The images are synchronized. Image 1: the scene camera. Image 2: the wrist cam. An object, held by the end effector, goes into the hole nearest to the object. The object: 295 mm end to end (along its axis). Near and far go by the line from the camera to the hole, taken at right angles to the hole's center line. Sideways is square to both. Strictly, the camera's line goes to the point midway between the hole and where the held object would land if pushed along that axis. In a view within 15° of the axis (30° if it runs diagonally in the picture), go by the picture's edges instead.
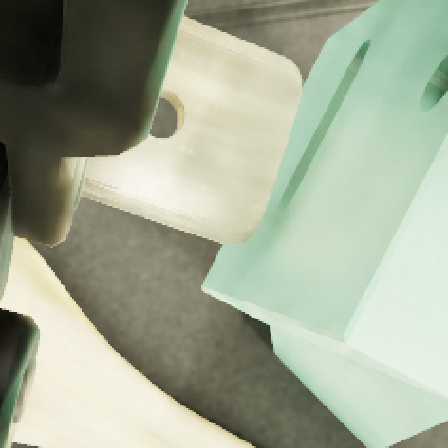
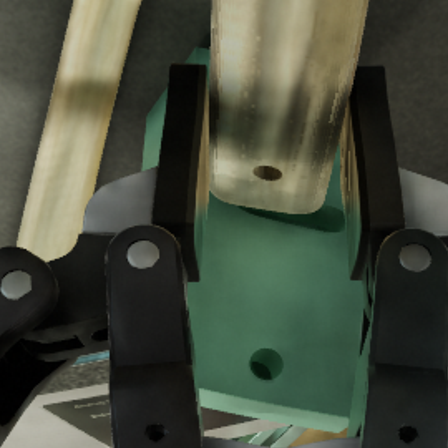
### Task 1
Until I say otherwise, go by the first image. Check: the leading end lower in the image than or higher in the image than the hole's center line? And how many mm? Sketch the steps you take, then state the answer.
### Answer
Leading end at [277, 160], hole at [322, 127]
Gap along the axis ≈ 3.9 mm
Pushed straight in, it lands at [300, 173]
Its miss has a component of 50.9 px toward the bottom of the picture
Scale that way ≈ 7.26 px/mm
Offset = 50.9 / 7.26 = 7.0 mm
Answer: lower, 7.0 mm
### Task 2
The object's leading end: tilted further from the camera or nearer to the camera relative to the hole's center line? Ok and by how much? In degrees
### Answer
further, 7°
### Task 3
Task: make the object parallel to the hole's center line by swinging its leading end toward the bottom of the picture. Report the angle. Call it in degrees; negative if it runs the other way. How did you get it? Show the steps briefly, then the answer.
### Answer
Leading end at [277, 160]
10 mm back along its center line: [212, 135]
If it were straight, that would be at [215, 124]
The difference has a component of 10.9 px toward the bottom of the picture
At about 7.44 px/mm, that's 10.9 / 7.44 = 1.5 mm
Its tail end leans asin(1.5 / 10) = 9° that way, so its leading end points toward the top of the picture
Answer: +9
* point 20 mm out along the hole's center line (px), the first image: [199, 54]
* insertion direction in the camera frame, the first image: [0.87, 0.43, 0.25]
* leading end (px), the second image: [265, 198]
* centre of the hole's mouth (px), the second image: [291, 210]
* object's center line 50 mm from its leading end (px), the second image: [276, 86]
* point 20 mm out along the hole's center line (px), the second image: [314, 170]
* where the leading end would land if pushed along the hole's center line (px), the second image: [261, 205]
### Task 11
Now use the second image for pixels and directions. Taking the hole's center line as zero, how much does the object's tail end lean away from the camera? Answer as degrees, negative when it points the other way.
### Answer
-8
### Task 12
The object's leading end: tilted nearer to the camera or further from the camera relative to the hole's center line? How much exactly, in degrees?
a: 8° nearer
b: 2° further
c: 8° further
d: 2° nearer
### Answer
c
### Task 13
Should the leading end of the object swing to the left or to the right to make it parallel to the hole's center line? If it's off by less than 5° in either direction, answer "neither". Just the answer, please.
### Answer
left
